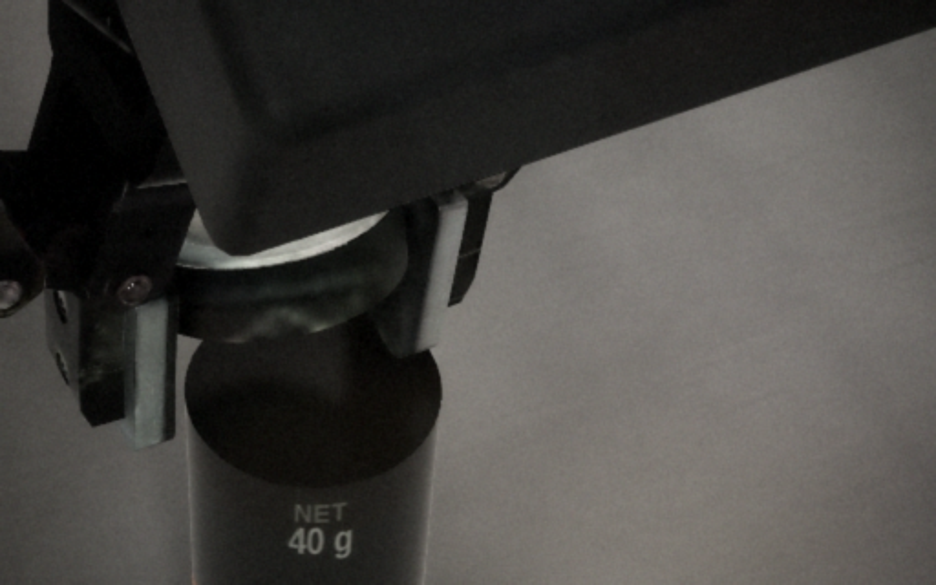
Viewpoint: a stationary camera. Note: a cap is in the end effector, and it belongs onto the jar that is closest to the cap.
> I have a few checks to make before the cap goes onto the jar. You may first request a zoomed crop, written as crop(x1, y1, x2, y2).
crop(30, 40, 570, 580)
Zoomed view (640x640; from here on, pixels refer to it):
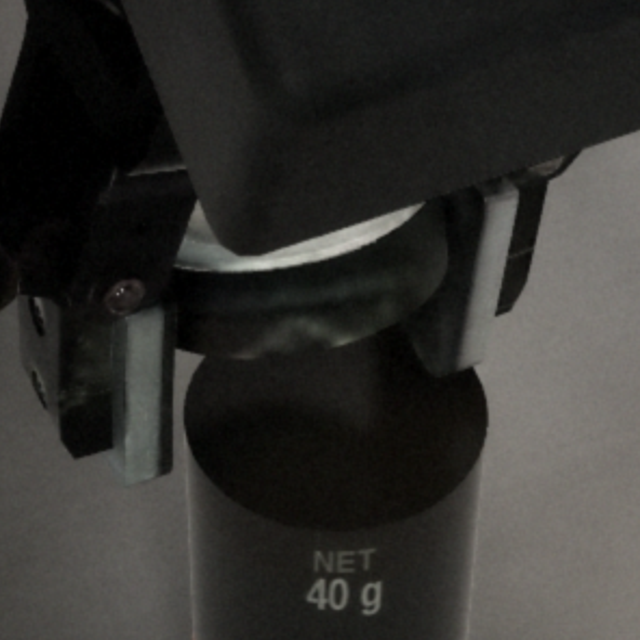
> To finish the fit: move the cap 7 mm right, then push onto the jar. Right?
No. Swing the cap's back end 8° right and 17° towards the camera, pivoting on its leading end. Then make that move, and guide it straight on.
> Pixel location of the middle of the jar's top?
[336, 411]
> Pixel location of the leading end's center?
[286, 273]
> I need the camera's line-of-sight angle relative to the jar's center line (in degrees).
41°
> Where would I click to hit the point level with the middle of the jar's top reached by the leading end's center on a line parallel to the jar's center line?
[285, 409]
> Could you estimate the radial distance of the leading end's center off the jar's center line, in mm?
7 mm
